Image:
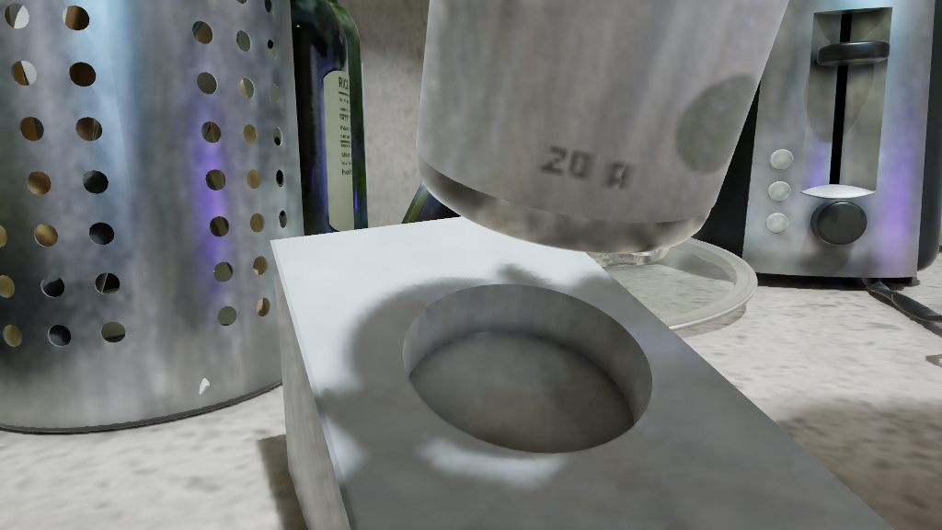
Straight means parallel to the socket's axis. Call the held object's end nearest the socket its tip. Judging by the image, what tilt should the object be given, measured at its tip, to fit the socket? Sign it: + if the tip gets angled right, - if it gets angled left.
2°

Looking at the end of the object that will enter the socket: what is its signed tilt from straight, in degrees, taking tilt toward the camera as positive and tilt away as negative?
5°

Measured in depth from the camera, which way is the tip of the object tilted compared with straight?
Toward the camera

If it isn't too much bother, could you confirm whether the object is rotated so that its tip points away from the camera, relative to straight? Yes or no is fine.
No
